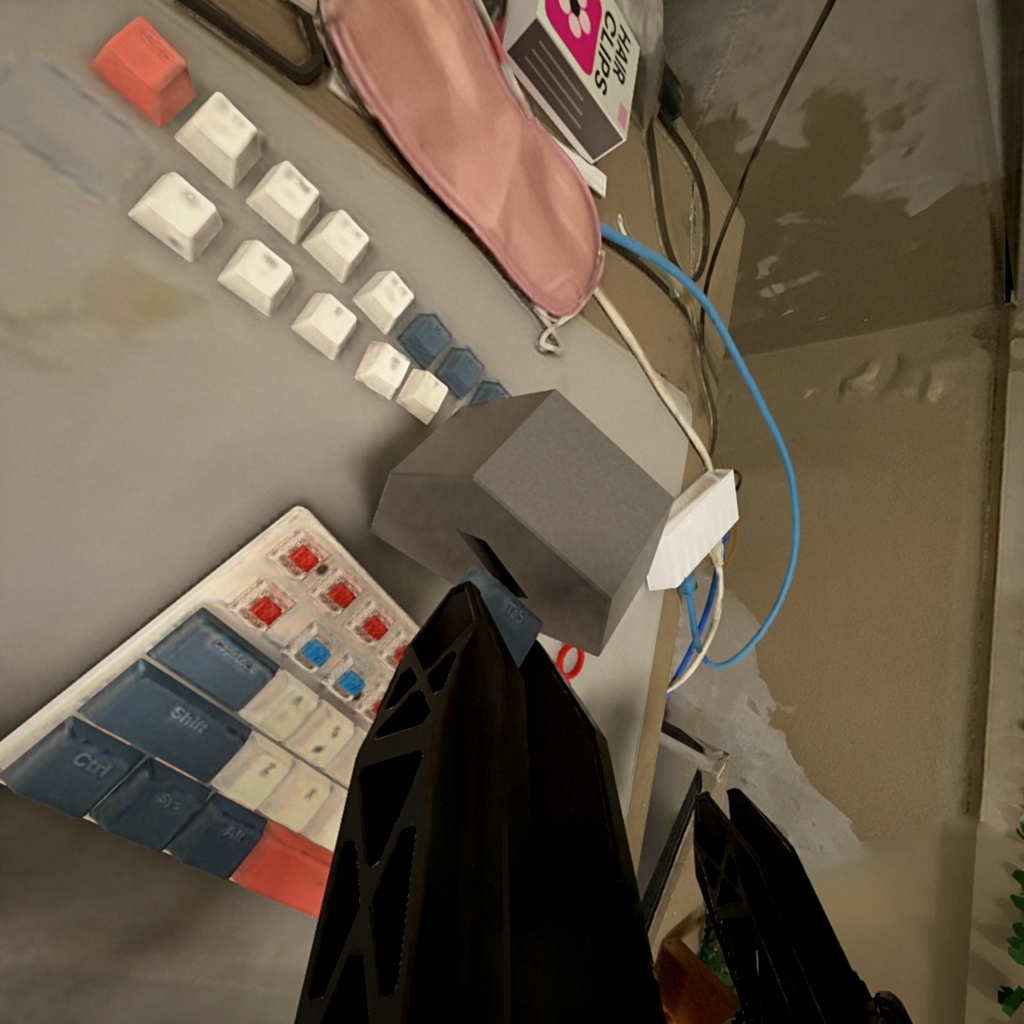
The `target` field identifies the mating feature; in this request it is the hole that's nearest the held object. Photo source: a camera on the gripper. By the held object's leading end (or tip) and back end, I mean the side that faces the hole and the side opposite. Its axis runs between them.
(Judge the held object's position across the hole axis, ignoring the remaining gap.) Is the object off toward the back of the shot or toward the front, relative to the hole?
Toward the front

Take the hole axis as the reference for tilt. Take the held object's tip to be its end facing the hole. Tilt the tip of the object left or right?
Right

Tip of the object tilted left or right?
Left

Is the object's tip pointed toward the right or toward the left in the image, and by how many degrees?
Toward the left, 3.9°

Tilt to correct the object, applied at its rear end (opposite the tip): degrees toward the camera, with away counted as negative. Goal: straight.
7.5°

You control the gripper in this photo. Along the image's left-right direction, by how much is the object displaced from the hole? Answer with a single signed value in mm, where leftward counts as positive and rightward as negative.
-9 mm

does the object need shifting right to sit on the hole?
no
